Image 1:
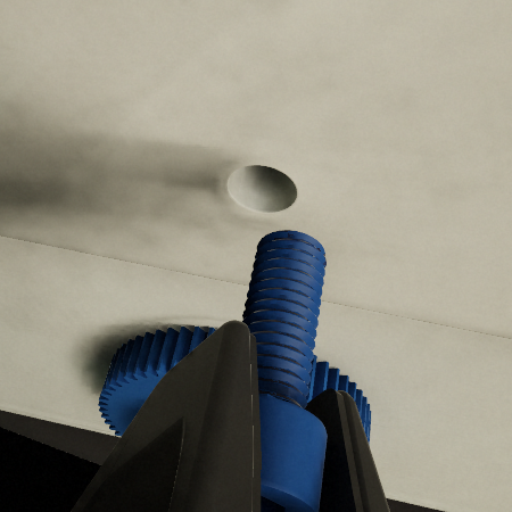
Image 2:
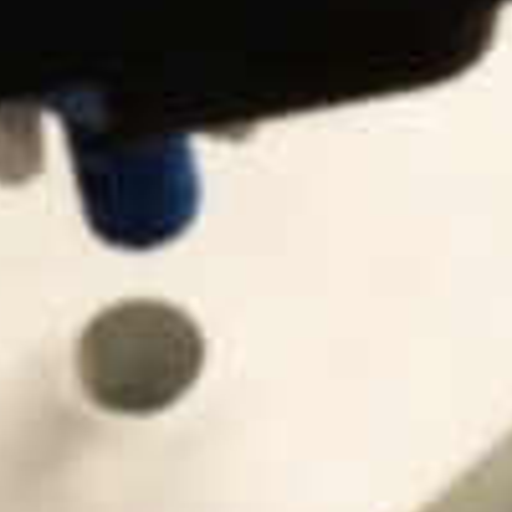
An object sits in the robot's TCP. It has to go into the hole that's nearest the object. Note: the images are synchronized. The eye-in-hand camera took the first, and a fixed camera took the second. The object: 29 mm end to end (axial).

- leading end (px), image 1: (292, 251)
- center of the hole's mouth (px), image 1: (261, 190)
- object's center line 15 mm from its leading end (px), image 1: (271, 369)
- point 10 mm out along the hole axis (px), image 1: (248, 251)
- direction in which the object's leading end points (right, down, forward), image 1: [0.21, -0.76, 0.62]
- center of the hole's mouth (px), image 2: (138, 355)
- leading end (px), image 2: (142, 201)
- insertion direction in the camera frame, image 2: [0.12, 0.51, 0.85]
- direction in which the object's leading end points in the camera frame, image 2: [0.10, 0.49, 0.86]
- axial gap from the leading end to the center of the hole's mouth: 10.8 mm
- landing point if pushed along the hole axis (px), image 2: (164, 284)
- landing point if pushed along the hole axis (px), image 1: (303, 182)

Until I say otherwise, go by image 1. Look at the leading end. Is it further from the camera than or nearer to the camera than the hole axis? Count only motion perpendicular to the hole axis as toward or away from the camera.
nearer

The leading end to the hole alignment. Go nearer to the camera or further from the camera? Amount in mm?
further, 2.9 mm

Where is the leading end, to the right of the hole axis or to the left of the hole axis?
right

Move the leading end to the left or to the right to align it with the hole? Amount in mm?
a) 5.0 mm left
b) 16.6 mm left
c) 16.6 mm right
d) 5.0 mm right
a

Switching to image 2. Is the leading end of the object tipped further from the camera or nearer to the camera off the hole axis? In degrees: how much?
further, 1.7 degrees
